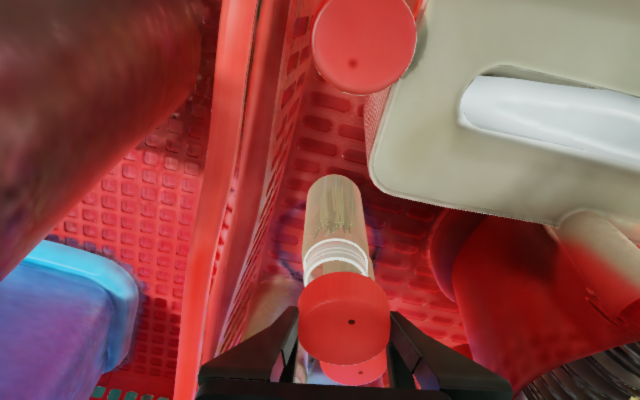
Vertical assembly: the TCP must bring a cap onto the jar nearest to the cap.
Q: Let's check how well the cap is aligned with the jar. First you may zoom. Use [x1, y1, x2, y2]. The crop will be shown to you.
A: [230, 140, 440, 350]
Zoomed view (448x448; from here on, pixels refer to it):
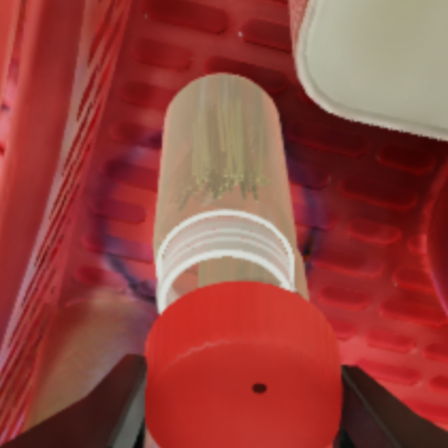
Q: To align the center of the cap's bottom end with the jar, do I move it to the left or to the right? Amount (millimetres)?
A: Left, 3.2 mm
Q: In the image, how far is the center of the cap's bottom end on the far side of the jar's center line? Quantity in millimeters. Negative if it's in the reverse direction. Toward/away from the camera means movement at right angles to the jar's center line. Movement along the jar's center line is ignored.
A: -8.8
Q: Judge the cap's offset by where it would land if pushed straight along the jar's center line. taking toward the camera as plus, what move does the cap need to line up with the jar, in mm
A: -8.8 mm
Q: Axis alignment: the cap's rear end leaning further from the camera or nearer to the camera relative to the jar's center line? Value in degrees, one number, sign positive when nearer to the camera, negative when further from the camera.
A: 0
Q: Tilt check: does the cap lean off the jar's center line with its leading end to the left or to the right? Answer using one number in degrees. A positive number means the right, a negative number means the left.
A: 1
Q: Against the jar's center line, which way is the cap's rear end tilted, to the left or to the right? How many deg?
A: Left, 1 degree
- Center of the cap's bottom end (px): [241, 357]
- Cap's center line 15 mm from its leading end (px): [242, 408]
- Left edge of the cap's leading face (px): [144, 358]
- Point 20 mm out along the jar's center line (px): [227, 363]
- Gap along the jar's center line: 27.5 mm
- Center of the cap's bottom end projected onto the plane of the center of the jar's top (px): [238, 278]
